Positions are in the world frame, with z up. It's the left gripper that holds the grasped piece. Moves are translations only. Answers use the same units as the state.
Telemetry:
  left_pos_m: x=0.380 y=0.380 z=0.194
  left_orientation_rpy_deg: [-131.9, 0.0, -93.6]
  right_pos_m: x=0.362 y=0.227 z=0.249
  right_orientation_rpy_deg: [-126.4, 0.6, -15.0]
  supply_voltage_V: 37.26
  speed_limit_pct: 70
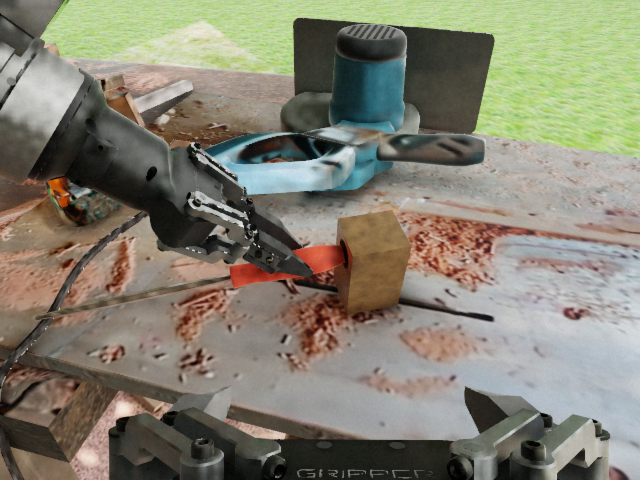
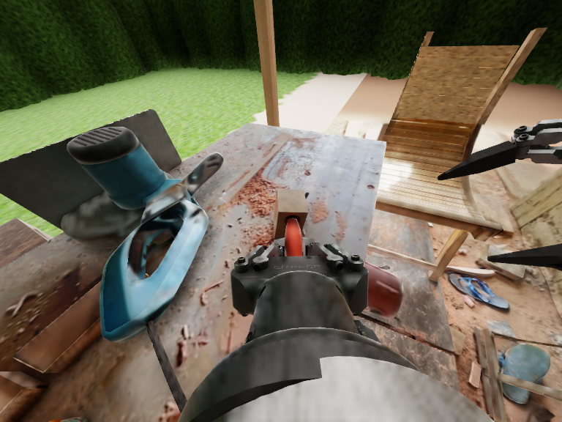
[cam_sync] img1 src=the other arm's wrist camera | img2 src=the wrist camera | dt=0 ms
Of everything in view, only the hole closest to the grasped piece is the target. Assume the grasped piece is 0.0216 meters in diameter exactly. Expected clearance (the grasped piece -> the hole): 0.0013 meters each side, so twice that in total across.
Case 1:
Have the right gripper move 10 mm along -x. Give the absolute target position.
x=0.352 y=0.227 z=0.249

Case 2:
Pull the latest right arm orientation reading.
[-126.4, 0.6, -15.0]
